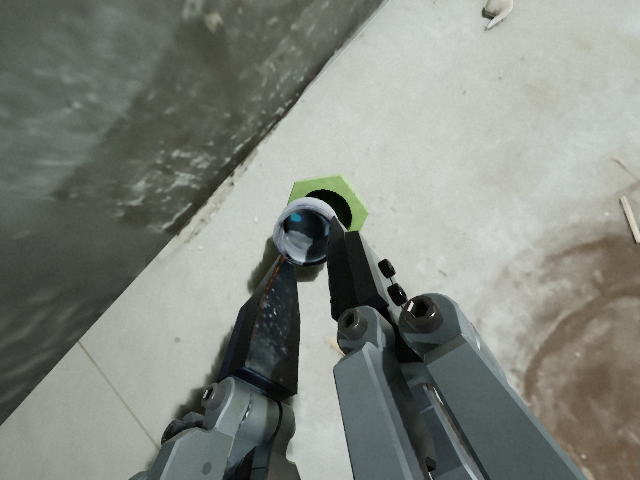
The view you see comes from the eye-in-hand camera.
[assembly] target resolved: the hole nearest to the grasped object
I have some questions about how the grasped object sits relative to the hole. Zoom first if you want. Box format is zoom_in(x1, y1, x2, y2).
zoom_in(260, 150, 400, 290)
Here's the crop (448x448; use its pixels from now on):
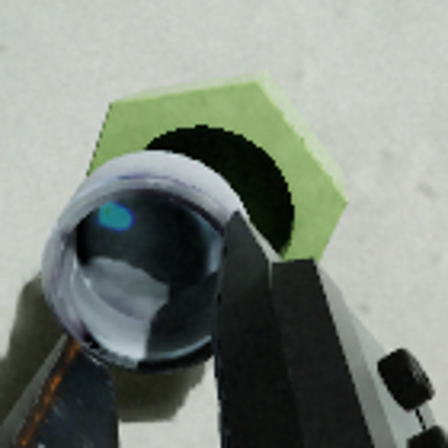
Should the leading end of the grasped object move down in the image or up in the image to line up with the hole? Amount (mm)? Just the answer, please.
Up, 1.4 mm
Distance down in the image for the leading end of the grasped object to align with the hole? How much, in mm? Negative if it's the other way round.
-1.4
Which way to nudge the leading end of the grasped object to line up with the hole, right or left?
Right
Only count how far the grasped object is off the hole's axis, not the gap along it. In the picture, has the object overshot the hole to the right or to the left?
It has overshot to the left.
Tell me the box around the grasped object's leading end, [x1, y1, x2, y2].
[63, 149, 252, 326]
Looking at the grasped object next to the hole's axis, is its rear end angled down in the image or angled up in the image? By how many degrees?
Down, 7°
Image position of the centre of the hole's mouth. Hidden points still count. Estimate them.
[202, 218]
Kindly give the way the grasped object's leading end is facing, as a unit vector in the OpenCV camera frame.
[0.07, -0.43, 0.90]
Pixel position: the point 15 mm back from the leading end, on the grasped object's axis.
[145, 283]
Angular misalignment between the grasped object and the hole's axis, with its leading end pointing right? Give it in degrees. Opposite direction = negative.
-4
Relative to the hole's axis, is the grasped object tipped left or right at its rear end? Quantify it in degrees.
Right, 4°
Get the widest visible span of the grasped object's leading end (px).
190 px
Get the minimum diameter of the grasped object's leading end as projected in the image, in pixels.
175 px
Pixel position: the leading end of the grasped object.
[157, 242]
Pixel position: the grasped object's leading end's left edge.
[63, 241]
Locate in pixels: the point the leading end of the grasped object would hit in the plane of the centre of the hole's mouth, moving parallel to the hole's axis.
[169, 225]
